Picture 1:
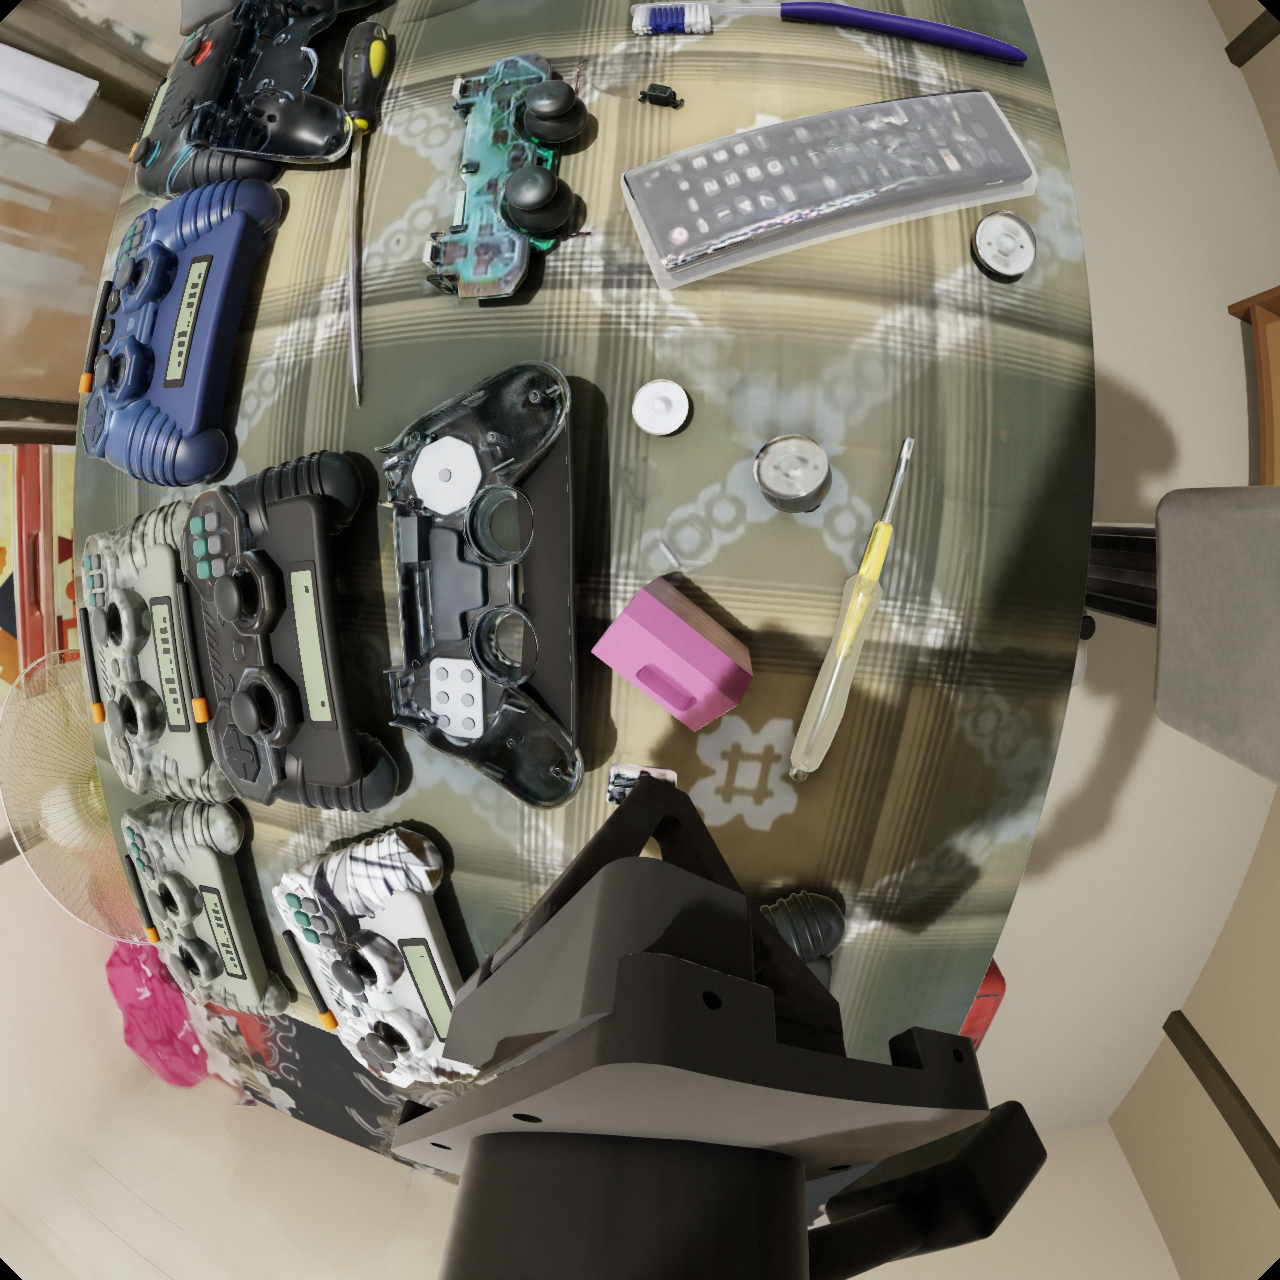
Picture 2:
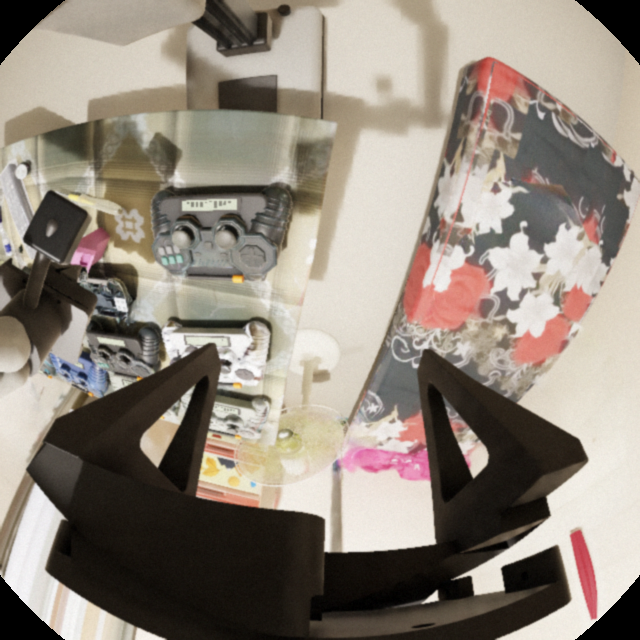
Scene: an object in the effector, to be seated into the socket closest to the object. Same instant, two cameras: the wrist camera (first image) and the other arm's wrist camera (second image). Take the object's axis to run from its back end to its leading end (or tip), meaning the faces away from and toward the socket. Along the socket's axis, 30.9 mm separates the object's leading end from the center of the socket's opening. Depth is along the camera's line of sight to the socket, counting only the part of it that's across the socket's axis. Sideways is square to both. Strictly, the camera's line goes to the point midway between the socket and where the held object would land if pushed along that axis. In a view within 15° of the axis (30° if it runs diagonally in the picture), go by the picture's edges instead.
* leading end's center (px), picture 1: (642, 776)
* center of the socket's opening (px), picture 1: (666, 687)
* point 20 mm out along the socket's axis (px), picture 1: (636, 735)
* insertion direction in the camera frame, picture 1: [0.47, -0.67, 0.58]
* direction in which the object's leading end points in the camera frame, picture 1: [0.03, -0.67, 0.74]
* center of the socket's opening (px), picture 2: (85, 259)
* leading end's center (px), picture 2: (83, 272)
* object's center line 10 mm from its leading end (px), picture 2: (81, 275)
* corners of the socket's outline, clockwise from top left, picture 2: (82, 252), (91, 254), (87, 266), (78, 264)
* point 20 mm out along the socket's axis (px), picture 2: (84, 270)
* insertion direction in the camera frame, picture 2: [-0.47, -0.80, 0.37]
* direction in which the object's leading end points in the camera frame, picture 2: [-0.50, -0.48, 0.72]
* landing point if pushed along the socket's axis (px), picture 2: (84, 255)
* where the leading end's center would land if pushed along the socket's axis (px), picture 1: (688, 698)
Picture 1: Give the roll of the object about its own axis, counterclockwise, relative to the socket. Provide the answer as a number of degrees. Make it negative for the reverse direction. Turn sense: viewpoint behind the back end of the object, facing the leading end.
21
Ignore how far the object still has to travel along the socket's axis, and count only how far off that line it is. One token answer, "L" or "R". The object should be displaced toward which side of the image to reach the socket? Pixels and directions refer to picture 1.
L
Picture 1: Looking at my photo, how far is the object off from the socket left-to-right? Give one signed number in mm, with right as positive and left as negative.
+7.6 mm
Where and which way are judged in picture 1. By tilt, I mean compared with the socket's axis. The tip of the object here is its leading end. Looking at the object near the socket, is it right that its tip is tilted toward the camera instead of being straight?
No
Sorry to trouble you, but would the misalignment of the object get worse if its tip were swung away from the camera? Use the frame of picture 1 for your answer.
Yes
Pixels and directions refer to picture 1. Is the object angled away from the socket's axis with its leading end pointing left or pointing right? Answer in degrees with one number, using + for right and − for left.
-23
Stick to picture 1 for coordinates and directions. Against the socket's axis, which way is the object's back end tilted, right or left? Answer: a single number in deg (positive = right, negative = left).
23
